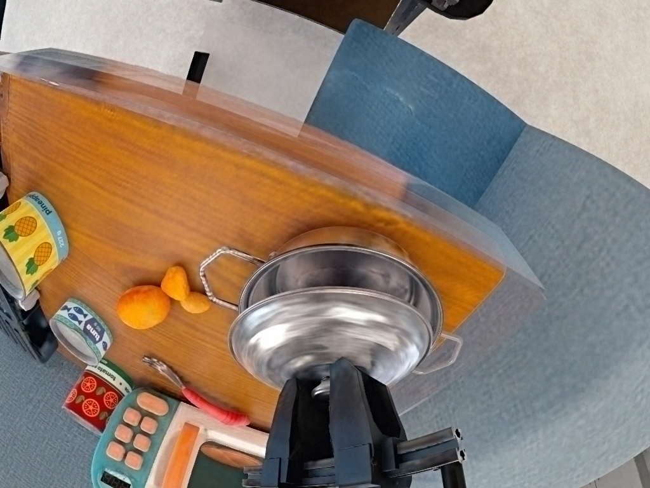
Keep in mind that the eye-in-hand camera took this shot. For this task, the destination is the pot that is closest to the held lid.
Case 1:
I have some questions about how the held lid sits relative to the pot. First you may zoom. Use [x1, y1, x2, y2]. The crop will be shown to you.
[170, 120, 510, 460]
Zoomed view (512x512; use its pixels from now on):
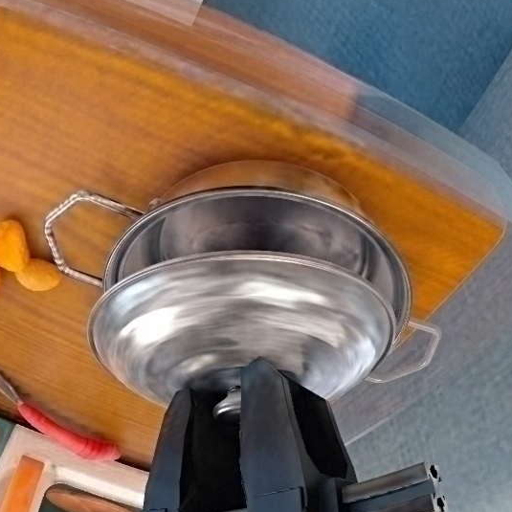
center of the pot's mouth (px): [255, 321]
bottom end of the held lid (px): [243, 349]
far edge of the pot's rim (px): [246, 398]
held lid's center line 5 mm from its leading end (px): [243, 362]
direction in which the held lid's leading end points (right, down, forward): [0.00, -0.62, 0.78]
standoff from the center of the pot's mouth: 8.1 mm
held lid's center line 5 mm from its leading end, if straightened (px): [241, 361]
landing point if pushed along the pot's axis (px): [245, 329]

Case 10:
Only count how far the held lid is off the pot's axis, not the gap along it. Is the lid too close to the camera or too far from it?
Too far

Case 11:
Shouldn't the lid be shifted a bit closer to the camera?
Yes

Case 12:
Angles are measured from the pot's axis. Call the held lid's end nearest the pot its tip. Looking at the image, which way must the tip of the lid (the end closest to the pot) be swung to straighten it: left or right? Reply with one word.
right

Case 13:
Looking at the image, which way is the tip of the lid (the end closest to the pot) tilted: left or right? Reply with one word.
left

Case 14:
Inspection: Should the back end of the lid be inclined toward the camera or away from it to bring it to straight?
The back end should be inclined 6° toward the camera.

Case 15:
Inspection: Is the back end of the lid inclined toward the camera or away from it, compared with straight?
The back end is inclined 6° away from the camera.
